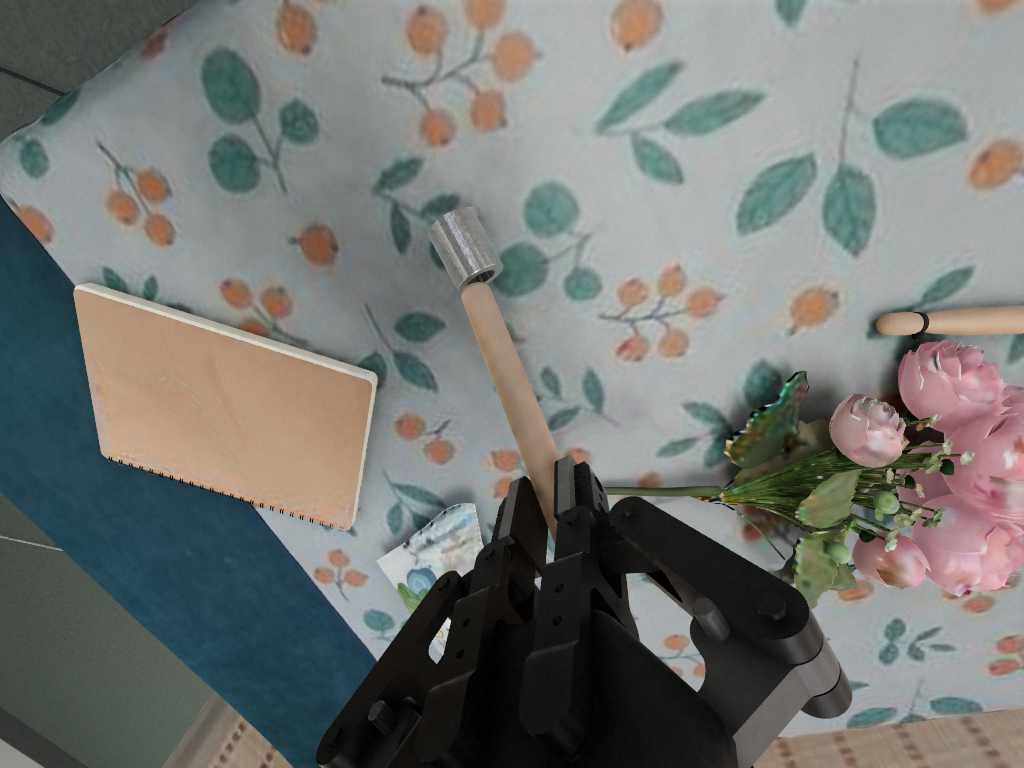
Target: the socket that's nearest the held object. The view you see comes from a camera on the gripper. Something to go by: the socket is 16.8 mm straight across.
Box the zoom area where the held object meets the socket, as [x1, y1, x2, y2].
[410, 240, 530, 360]
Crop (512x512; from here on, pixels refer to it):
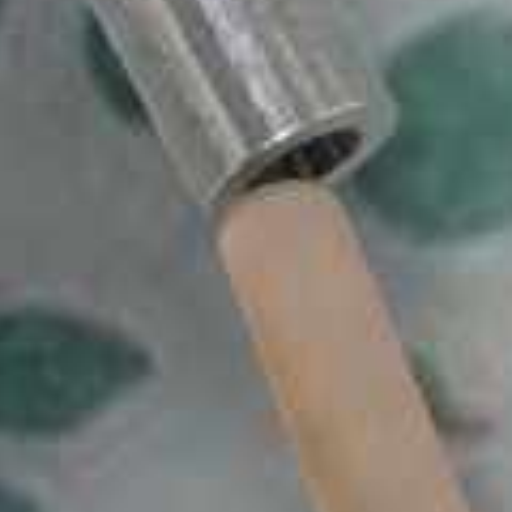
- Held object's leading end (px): [272, 204]
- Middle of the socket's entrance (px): [303, 166]
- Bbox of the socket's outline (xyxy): [244, 128, 361, 202]
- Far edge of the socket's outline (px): [312, 183]
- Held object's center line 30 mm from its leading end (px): [349, 399]
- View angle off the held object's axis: 53.9°
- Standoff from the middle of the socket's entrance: 3.2 mm
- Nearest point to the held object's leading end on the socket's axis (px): [315, 188]
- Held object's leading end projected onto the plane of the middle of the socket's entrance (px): [260, 182]
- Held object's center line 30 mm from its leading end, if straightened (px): [385, 413]
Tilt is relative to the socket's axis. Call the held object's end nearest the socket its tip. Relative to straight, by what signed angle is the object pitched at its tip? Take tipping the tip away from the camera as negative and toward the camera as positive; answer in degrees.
-20.0°
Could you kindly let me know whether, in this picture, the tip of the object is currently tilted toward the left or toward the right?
The tip is tilted toward the right.
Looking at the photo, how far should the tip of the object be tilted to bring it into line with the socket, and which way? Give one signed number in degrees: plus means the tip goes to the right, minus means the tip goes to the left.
-5.5°
